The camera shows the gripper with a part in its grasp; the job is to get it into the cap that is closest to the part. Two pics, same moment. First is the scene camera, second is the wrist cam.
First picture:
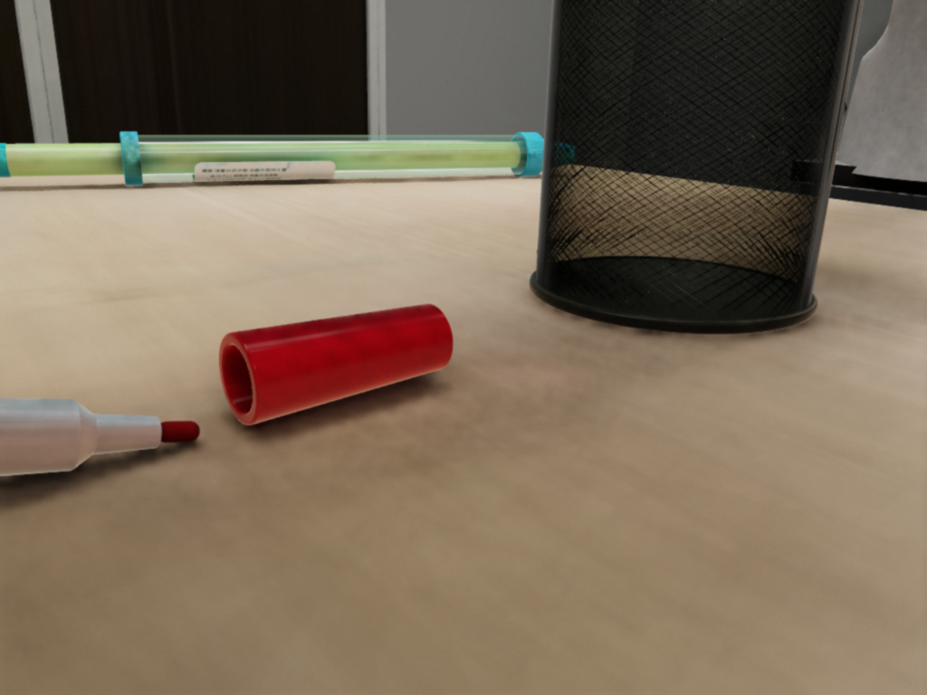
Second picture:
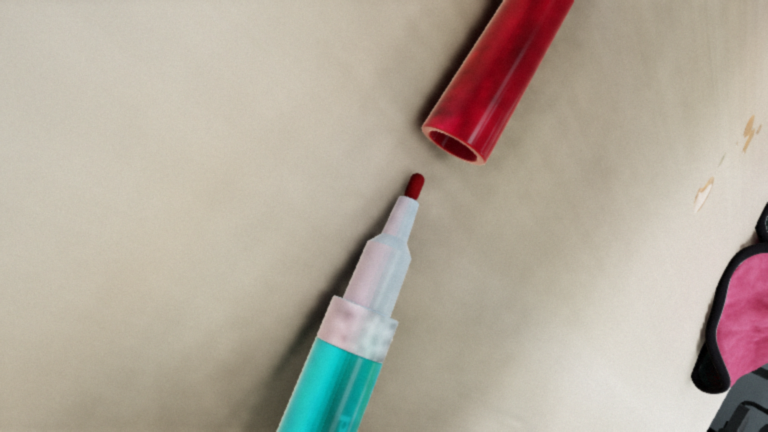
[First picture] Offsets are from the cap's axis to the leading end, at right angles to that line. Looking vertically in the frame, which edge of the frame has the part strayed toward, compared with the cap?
The bottom edge
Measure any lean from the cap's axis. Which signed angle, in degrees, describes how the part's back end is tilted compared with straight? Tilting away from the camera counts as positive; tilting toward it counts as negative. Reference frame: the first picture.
-5°
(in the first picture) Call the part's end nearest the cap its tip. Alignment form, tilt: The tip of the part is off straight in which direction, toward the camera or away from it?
The tip is off straight by 5° away from the camera.
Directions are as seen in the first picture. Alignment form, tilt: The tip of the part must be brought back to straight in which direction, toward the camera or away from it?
The tip must be brought back 5° toward the camera.
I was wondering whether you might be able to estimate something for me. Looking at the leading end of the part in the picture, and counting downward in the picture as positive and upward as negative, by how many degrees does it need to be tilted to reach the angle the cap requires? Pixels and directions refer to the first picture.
-12°
